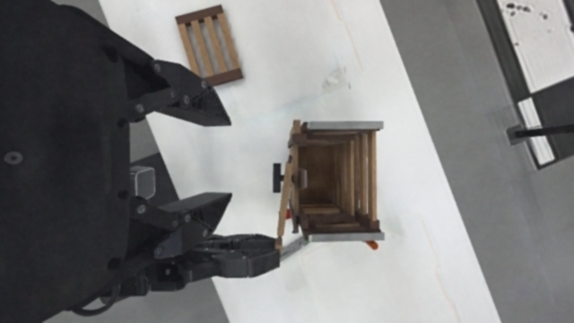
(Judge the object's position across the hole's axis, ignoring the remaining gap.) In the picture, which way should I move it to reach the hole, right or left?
right
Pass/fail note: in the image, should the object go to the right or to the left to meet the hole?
To the right
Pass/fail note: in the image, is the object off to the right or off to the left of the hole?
Off to the left
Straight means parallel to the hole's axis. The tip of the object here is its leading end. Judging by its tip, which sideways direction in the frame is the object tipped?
Right
